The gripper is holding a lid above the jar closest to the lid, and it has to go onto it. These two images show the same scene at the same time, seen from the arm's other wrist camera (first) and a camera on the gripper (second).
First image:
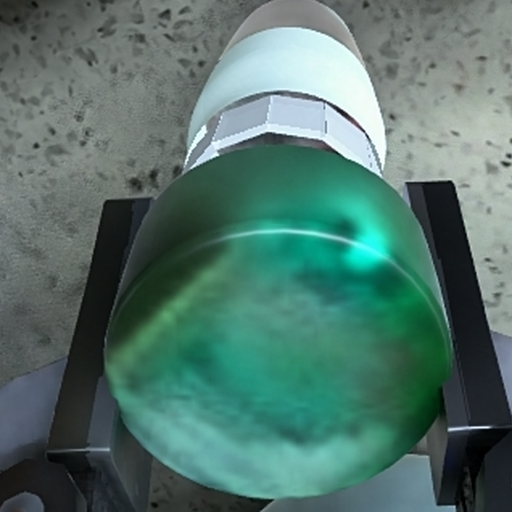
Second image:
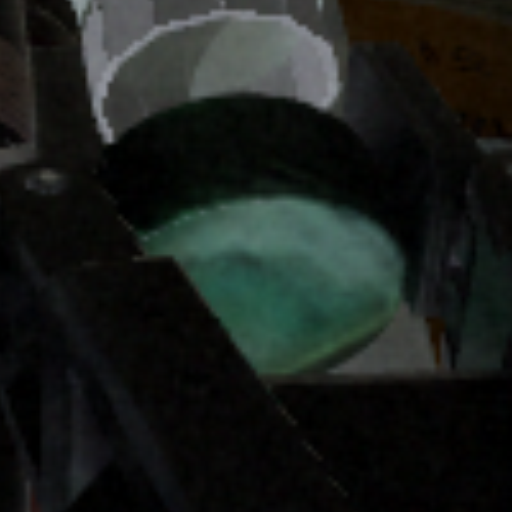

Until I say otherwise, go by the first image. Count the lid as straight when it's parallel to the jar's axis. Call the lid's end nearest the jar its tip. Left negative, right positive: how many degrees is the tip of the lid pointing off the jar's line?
-2°

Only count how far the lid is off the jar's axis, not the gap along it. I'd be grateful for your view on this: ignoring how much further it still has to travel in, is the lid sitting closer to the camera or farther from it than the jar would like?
closer

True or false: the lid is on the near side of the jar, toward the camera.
True

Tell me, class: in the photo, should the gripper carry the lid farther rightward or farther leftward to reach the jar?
It should carry it farther leftward.

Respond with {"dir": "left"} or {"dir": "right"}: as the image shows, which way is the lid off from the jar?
{"dir": "right"}

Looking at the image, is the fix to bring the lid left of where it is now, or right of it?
The fix is to bring it left.

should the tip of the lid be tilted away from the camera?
yes

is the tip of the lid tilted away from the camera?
no

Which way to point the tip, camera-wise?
Away from the camera.
